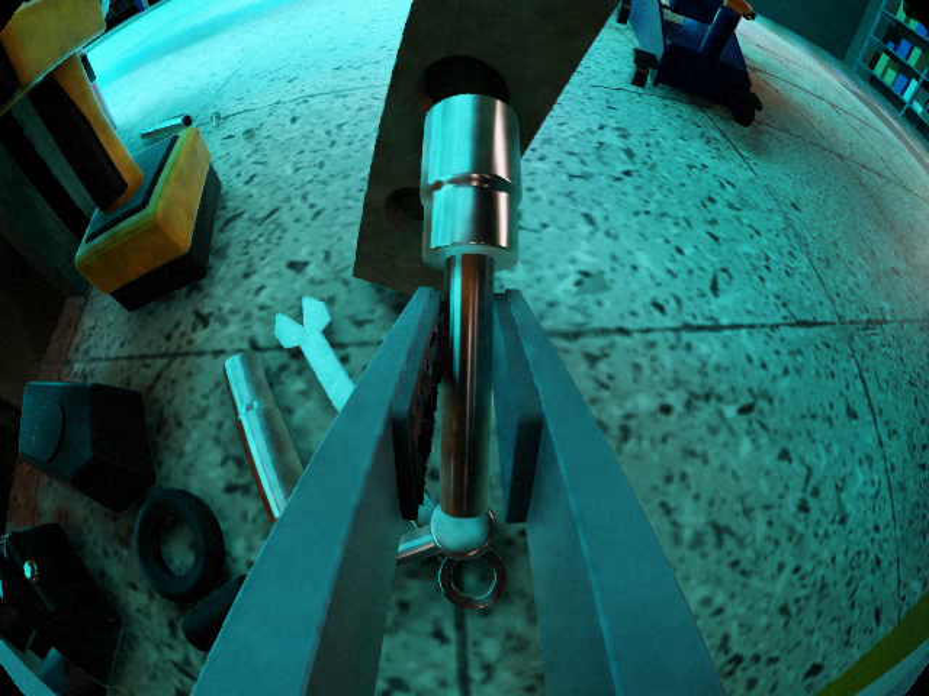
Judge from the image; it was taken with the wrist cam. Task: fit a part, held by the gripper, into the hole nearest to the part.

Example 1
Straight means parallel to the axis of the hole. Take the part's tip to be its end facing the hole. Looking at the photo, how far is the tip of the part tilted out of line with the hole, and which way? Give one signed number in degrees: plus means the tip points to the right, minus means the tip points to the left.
-15°
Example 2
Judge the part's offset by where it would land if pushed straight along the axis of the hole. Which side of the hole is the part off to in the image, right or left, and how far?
Right, 5 mm
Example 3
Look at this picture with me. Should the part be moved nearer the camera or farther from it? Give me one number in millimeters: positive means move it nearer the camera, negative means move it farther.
+2 mm
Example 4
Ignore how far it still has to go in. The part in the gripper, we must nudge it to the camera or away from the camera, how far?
To the camera, 2 mm.
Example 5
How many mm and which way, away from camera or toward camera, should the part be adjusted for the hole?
2 mm toward the camera.
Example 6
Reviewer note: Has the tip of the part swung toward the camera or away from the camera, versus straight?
The tip has swung 18° toward the camera.
